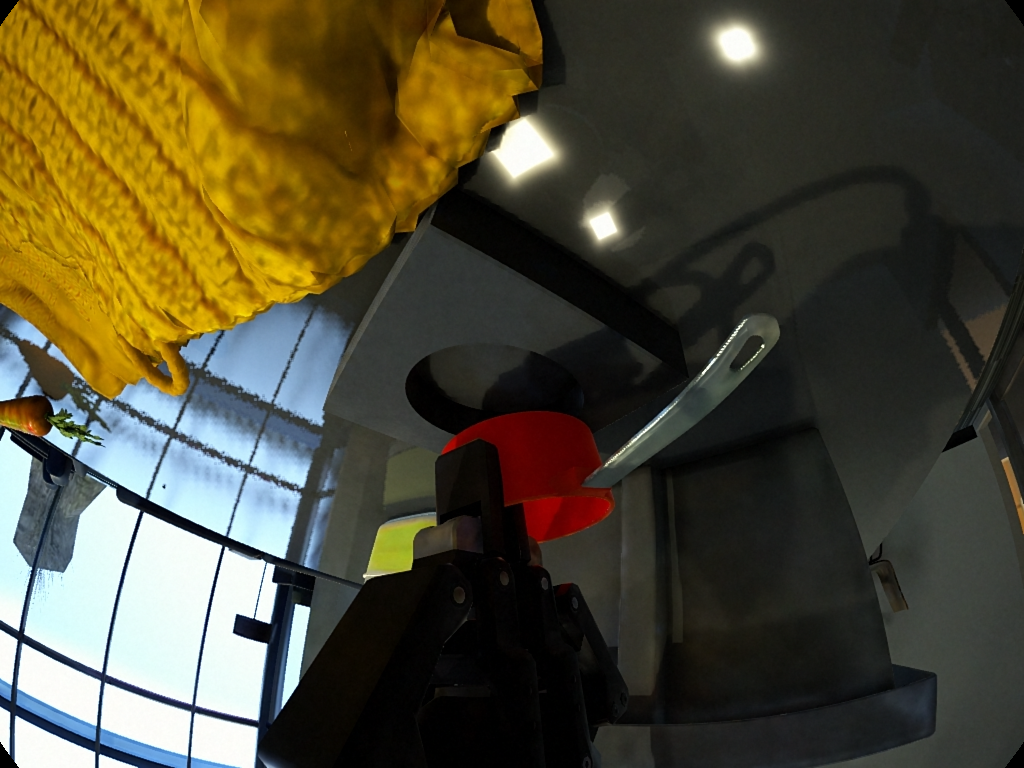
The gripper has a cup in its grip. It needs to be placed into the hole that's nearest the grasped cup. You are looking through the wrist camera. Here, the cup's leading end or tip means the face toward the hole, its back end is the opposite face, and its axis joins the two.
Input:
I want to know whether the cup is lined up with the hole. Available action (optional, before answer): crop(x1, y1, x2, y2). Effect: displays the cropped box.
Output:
crop(330, 230, 740, 640)
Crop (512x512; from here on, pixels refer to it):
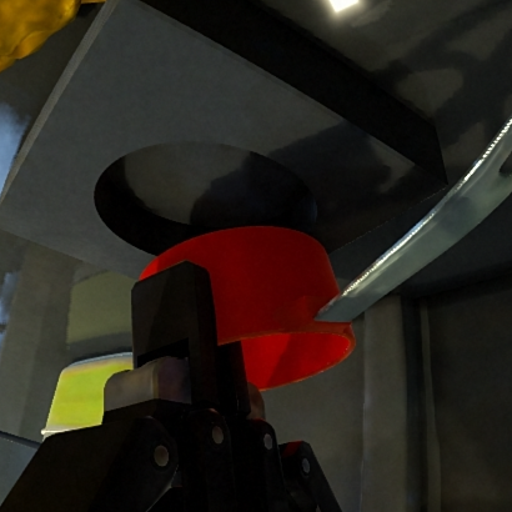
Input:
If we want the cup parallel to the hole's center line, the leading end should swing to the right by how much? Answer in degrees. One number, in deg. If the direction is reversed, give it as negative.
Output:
+13
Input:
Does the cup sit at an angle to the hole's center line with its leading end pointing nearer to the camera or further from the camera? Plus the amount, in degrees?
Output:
0 degrees
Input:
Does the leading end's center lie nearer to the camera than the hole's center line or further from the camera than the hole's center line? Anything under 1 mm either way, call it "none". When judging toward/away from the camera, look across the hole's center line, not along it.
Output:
further
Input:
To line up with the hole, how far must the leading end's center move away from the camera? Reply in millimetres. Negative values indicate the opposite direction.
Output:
-21.0
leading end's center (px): (232, 271)
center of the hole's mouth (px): (204, 214)
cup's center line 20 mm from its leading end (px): (243, 330)
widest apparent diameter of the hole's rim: 223 px
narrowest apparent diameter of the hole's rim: 123 px
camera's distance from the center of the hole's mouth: 15.6 cm
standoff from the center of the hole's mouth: 7.1 mm
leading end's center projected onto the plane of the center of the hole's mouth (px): (233, 252)
